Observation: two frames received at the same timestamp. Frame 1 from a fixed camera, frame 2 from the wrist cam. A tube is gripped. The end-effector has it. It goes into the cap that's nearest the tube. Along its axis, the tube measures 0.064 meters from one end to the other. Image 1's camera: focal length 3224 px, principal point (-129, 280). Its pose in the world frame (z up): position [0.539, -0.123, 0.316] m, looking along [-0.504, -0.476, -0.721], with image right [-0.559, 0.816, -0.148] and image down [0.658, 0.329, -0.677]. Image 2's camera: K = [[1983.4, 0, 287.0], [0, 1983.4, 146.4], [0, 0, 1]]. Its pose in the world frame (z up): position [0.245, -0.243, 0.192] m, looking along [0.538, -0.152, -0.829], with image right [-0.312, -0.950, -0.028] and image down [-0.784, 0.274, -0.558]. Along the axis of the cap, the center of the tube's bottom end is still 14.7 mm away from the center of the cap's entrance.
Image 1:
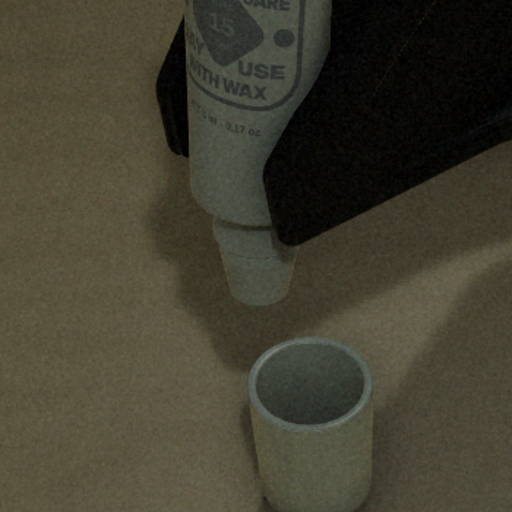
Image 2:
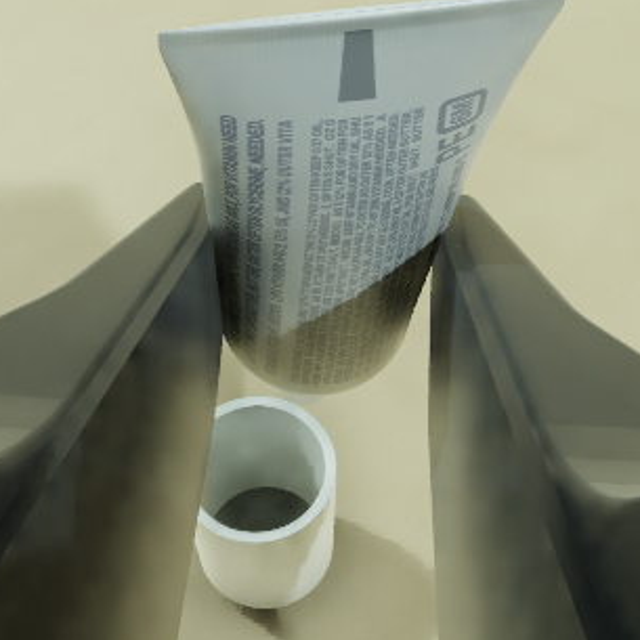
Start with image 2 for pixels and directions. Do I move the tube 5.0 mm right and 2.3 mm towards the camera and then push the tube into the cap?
No. That move goes the wrong way. Tilt the tube's back end 3.7 deg left and 8.3 deg away from the camera, pivoting on its leading end. Shift the tube 5.0 mm left and 2.3 mm towards the camera. Then slide it straight in.

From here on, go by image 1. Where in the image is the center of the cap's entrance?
(309, 383)

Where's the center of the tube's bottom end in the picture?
(259, 291)

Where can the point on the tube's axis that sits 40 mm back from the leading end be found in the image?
(257, 8)

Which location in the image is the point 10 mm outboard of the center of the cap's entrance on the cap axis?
(305, 327)

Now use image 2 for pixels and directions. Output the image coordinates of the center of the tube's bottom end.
(304, 370)

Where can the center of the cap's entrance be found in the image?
(256, 467)

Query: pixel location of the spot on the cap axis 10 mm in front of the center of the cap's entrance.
(252, 420)

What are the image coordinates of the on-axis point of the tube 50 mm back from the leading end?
(345, 116)

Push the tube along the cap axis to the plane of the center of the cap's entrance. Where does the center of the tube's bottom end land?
(307, 442)

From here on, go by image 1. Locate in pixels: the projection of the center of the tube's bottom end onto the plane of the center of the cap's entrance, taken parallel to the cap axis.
(266, 373)
